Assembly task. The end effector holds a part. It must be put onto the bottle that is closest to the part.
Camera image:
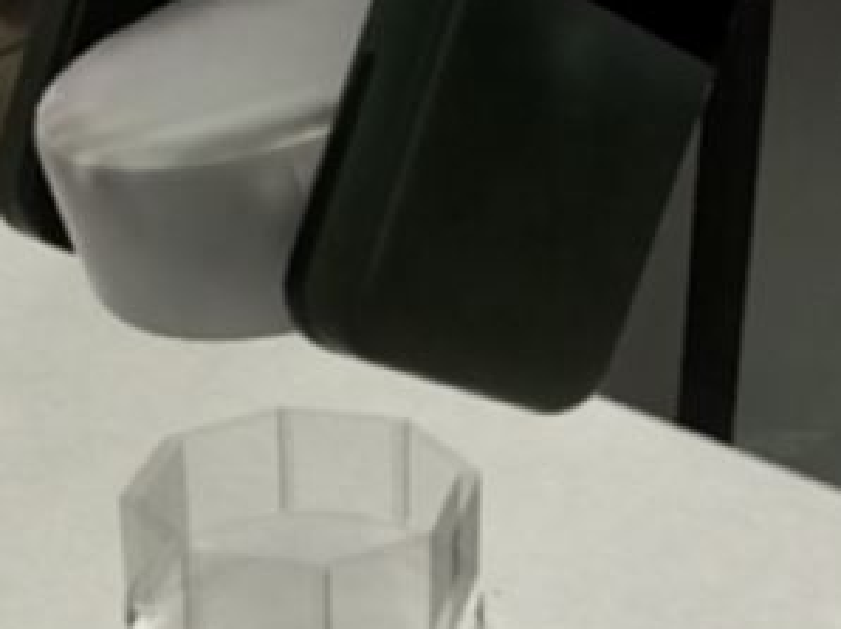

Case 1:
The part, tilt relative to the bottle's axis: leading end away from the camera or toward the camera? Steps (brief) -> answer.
If it were straight, the part would be seen about 69° from end-on
It's seen about 65° from end-on
Its top leans 69 - 65 = 4° toward the camera, so its leading end points away from the camera
Answer: Away
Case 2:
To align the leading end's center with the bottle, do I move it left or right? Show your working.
Leading end at [314, 224], bottle at [301, 484]
Gap along the axis ≈ 17.0 mm
Pushed straight on, it lands at [320, 461]
Its miss has a component of 19.7 px right
Scale that way ≈ 14.8 px/mm
Offset = 19.7 / 14.8 = 1.3 mm
Answer: Left
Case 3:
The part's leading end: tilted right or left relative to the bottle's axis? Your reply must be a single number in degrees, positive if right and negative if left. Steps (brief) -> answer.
Leading end at [314, 224]
10 mm back along its center line: [271, 78]
If it were straight, that would be at [310, 68]
The difference has a component of 39.3 px left
At about 16.39 px/mm, that's 39.3 / 16.39 = 2.4 mm
Its top leans asin(2.4 / 10) = 14° that way, so its leading end points right
Answer: 14
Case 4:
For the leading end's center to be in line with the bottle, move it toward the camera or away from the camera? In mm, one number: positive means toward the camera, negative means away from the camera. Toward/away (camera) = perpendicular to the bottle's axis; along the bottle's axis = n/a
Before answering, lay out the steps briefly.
Leading end at [314, 224], bottle at [301, 484]
Gap along the axis ≈ 17.0 mm
Pushed straight on, it lands at [320, 461]
Its miss has a component of 22.2 px away from the camera
Scale that way ≈ 6.88 px/mm
Offset = 22.2 / 6.88 = 3.2 mm
Answer: 3.2
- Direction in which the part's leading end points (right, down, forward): [0.24, 0.77, 0.59]
